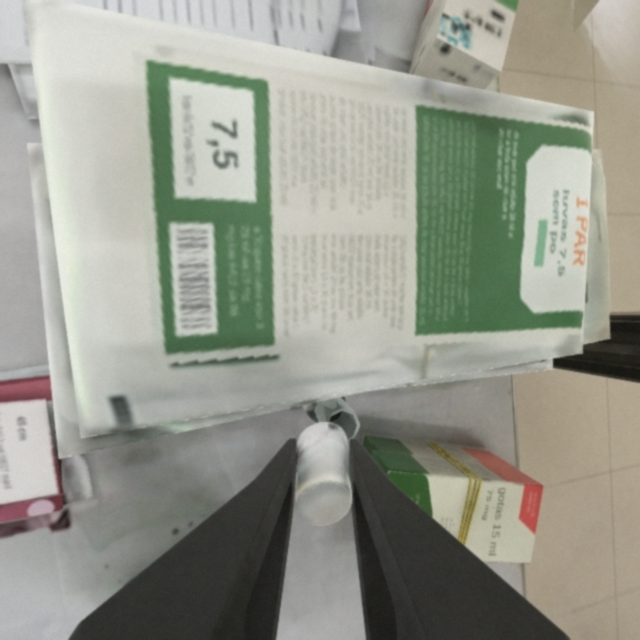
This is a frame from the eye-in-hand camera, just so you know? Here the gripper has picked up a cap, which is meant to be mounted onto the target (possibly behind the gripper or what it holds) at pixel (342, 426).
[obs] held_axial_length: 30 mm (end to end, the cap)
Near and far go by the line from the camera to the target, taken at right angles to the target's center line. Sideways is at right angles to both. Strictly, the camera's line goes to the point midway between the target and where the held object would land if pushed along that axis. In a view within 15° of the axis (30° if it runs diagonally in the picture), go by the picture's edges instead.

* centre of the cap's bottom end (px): (321, 443)
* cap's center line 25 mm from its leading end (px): (323, 491)
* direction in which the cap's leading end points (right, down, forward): [-0.01, -0.19, 0.98]
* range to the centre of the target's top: 13.0 cm
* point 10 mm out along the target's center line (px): (348, 436)
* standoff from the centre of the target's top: 0.65 cm
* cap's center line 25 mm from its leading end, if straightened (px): (336, 478)
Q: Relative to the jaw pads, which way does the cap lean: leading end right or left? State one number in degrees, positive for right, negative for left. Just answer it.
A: -2
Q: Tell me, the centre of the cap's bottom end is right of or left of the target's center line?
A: left
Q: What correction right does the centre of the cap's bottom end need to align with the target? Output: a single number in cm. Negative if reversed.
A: 1.12
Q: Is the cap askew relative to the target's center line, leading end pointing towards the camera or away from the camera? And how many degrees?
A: towards, 5 degrees
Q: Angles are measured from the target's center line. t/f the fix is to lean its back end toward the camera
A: true
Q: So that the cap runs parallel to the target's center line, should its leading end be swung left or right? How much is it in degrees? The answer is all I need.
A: left, 14 degrees
